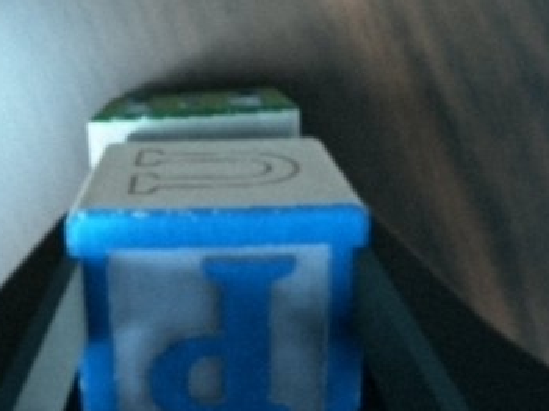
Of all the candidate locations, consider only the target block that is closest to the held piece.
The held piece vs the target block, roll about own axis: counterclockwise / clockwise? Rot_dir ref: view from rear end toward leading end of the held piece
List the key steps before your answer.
Across its leading end, its midline runs from [106, 244] to [321, 238]
Matched to the target block, that would run from [107, 248] to [321, 234]
So it's rolled about 3° clockwise
Answer: Clockwise
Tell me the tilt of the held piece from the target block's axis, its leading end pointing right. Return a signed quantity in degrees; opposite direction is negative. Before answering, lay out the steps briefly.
Leading end at [214, 242]
30 mm back along its center line: [220, 344]
If it were straight, that would be at [221, 324]
The difference has a component of 2.3 px left
At about 9.67 px/mm, that's 2.3 / 9.67 = 0.2 mm
Its rear end leans asin(0.2 / 30) = 0° that way
Answer: 0
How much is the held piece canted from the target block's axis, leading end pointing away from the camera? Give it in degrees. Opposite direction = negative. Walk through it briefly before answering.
Leading end at [214, 242]
30 mm back along its center line: [220, 344]
If it were straight, that would be at [221, 324]
The difference has a component of 20.3 px away from the camera
At about 8.63 px/mm, that's 20.3 / 8.63 = 2.4 mm
Its rear end leans asin(2.4 / 30) = 5° that way, so its leading end points toward the camera
Answer: -5
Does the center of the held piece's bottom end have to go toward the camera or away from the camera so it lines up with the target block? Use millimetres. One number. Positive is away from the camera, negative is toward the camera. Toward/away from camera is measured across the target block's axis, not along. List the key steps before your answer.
Leading end at [214, 242], target block at [199, 215]
Gap along the axis ≈ 2.8 mm
Pushed straight on, it lands at [213, 237]
Its miss has a component of 22.2 px away from the camera
Scale that way ≈ 6.61 px/mm
Offset = 22.2 / 6.61 = 3.4 mm
Answer: -3.4
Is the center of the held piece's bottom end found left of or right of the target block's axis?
Right
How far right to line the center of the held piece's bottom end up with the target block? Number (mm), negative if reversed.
-1.8
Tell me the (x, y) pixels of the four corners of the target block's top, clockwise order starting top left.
[86, 117], [298, 103], [308, 305], [106, 319]
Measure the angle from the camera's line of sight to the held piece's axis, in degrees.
21°
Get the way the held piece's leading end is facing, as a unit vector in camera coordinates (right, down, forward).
[-0.04, -0.11, 0.99]
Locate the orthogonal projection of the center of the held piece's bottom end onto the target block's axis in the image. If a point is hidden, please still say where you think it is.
[199, 220]
